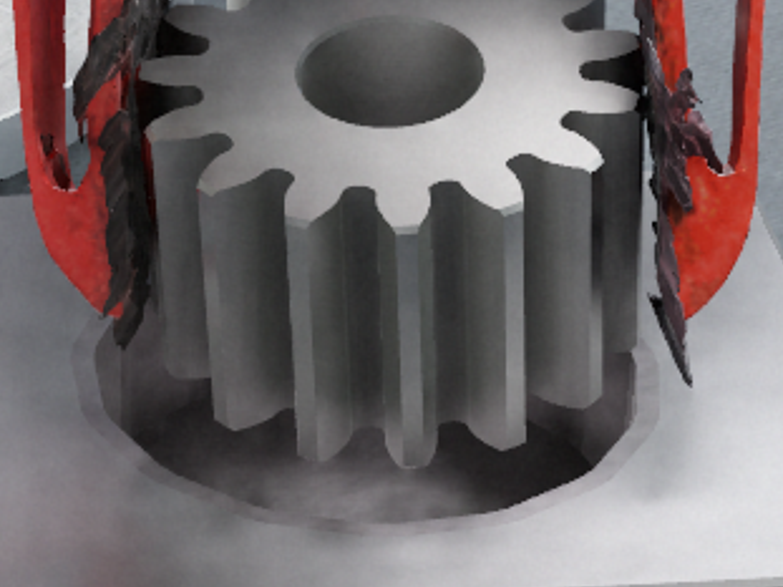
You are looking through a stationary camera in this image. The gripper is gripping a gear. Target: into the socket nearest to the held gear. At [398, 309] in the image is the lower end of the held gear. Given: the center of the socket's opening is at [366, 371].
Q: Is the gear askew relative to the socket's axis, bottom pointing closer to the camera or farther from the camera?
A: Farther

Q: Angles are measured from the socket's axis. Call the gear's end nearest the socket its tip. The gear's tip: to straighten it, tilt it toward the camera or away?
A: Toward, by 8°.

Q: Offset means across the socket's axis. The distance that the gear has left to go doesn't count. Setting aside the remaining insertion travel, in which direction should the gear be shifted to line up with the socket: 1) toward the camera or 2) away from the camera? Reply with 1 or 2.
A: 1

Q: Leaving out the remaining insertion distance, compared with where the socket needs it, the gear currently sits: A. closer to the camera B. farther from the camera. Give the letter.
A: B

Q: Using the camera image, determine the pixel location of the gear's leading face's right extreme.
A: [644, 309]

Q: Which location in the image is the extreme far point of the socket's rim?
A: [375, 234]

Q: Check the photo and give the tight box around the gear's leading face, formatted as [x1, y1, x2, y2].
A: [153, 161, 641, 470]

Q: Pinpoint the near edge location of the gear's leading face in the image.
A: [391, 471]

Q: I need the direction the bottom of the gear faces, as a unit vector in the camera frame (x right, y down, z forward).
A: [0.05, 0.74, 0.67]

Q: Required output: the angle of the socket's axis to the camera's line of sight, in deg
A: 58°

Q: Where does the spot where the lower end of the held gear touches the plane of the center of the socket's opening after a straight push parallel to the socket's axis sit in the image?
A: [395, 352]
